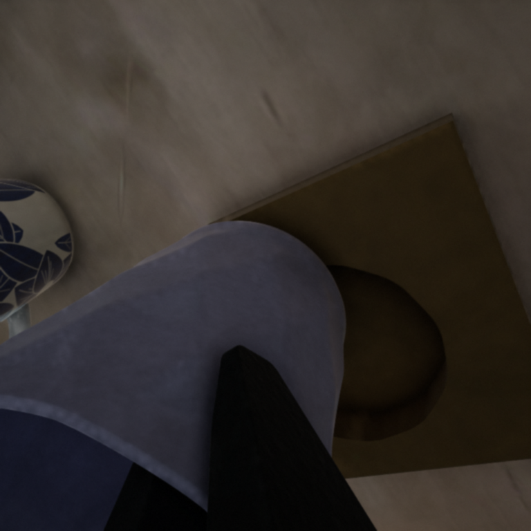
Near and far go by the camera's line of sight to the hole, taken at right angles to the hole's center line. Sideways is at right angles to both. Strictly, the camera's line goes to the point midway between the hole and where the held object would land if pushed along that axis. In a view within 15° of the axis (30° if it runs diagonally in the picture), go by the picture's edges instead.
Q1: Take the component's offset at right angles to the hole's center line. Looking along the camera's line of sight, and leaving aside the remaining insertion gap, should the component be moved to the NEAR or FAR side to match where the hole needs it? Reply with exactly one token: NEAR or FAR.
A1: FAR
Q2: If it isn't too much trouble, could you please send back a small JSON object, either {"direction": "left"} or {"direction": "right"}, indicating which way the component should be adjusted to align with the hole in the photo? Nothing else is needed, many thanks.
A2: {"direction": "right"}
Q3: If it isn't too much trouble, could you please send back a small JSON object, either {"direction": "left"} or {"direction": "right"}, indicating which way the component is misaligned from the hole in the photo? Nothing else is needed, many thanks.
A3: {"direction": "left"}
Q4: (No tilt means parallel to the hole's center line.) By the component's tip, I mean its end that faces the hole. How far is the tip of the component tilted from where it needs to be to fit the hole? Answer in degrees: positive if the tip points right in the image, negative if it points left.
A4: -5°
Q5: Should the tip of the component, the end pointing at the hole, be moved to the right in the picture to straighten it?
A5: Yes
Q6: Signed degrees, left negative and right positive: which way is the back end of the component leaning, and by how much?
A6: +5°
